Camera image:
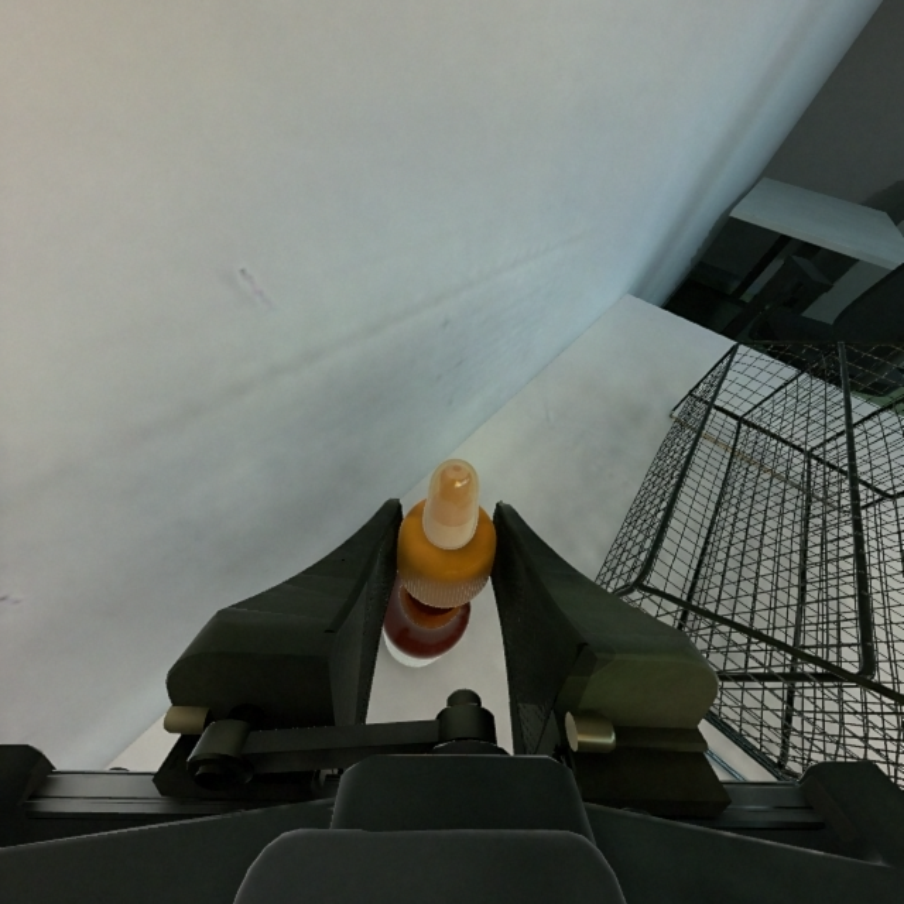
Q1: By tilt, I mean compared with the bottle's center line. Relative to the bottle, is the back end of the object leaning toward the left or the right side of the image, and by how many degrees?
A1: Toward the left side, 4 degrees
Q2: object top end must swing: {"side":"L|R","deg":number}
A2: {"side":"R","deg":4}
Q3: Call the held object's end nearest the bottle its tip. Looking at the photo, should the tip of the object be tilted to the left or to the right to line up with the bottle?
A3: To the left.
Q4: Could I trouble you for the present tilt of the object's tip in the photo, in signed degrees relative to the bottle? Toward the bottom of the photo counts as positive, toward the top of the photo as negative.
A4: +9°
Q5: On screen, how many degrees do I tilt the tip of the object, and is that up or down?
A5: 9°, up
